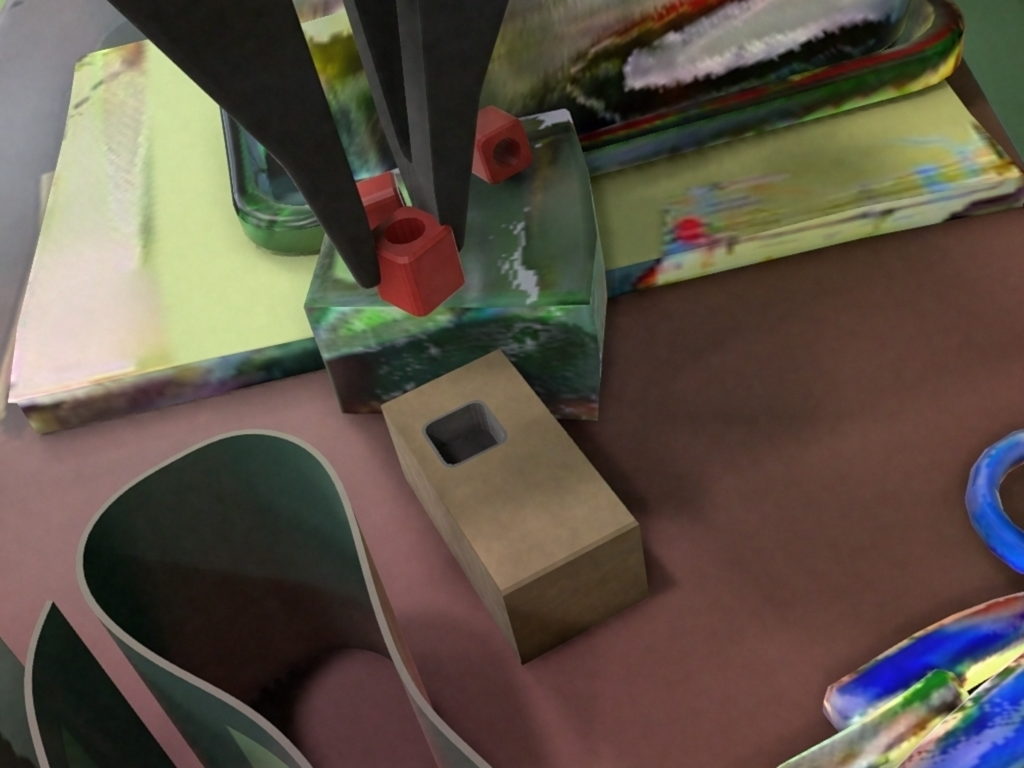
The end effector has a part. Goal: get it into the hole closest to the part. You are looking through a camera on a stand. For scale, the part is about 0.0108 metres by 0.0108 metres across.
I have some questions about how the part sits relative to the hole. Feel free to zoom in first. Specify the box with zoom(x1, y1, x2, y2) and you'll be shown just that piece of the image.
zoom(300, 160, 650, 510)
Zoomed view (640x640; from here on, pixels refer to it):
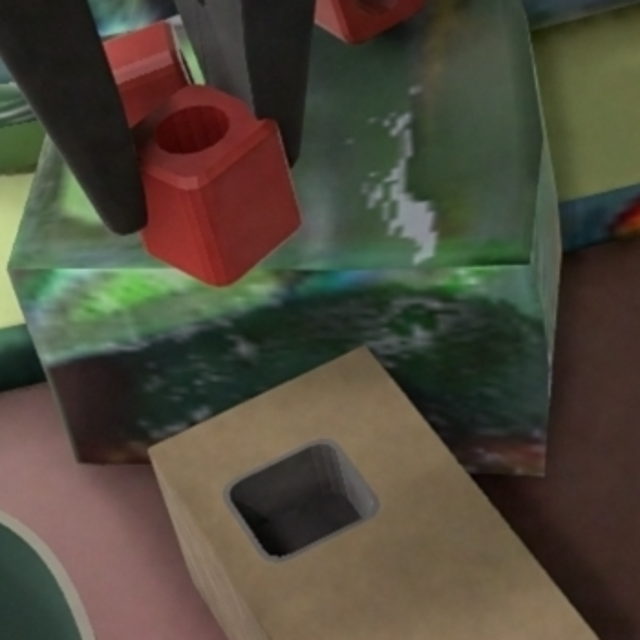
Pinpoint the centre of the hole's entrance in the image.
[300, 499]
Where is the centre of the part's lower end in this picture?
[225, 239]
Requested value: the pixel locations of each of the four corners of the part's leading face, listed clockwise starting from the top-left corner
[138, 254], [225, 183], [312, 224], [224, 298]
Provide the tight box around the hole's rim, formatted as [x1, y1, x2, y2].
[222, 438, 380, 563]
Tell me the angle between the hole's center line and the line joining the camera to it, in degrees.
44
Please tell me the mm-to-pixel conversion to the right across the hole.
10.4
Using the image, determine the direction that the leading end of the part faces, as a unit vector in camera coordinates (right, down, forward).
[0.17, 0.69, 0.70]
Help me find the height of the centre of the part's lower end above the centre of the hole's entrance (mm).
33.7
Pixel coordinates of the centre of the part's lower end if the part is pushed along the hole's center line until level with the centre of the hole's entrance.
[298, 500]
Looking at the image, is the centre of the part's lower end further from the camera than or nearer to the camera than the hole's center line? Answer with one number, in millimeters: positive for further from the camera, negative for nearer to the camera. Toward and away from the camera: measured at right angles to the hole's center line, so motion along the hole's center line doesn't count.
-0.1
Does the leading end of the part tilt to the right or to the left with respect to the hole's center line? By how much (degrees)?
1° right
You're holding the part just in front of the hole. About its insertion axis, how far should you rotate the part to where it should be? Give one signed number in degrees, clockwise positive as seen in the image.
+21°
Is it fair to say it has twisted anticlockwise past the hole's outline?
Yes
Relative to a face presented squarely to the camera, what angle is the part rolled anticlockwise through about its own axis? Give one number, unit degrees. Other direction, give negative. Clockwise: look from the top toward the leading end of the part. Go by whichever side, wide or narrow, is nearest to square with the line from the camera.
34
